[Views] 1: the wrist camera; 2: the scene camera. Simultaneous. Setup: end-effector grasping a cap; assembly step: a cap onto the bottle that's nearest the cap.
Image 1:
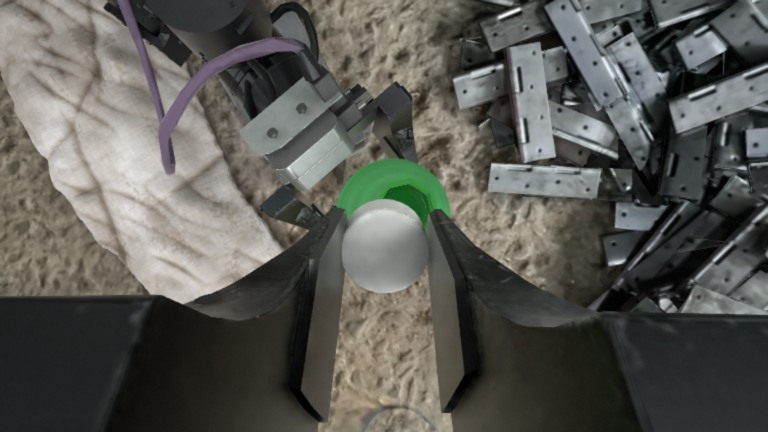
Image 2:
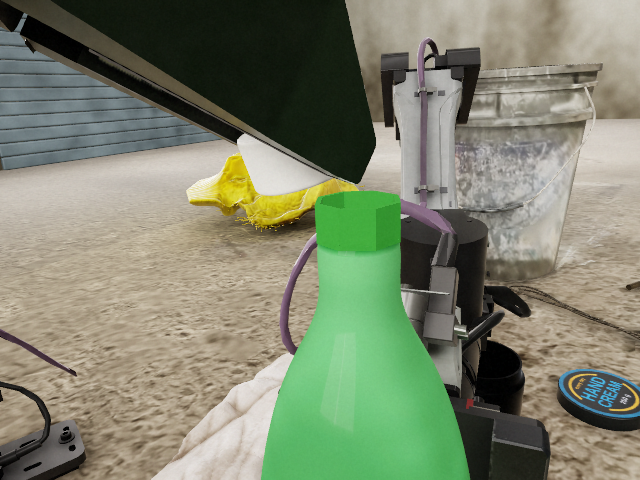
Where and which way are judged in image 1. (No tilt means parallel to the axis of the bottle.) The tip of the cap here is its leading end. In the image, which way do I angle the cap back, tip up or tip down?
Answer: Tip down
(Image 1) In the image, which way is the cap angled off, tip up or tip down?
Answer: Tip up
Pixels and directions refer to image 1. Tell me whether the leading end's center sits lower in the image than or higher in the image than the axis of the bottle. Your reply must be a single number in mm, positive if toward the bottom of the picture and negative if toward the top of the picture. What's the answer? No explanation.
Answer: 11.0
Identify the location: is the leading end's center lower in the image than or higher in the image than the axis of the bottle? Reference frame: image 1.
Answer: Lower
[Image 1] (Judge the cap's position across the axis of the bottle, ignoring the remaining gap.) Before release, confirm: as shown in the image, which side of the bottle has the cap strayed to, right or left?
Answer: Left
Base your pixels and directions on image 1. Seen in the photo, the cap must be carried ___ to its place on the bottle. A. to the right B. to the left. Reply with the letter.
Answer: A
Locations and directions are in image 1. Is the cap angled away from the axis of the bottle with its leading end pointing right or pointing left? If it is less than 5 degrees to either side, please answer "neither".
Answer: neither
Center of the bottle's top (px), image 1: [406, 209]
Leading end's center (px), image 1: [384, 238]
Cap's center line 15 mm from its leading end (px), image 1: [384, 252]
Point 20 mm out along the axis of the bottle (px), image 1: [411, 206]
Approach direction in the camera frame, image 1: [-0.03, 0.02, 1.00]
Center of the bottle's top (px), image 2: [357, 199]
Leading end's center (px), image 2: [306, 173]
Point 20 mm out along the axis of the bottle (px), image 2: [355, 125]
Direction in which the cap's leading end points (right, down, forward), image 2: [0.31, 0.86, 0.40]
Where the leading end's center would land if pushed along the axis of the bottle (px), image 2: [308, 199]
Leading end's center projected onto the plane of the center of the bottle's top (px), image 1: [383, 237]
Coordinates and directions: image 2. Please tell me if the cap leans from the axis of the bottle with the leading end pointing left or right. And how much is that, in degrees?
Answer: Right, 15.0 degrees
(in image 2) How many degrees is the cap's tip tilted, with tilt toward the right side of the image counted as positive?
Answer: 15.0°
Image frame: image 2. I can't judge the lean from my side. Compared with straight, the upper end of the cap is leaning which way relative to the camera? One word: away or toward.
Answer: toward
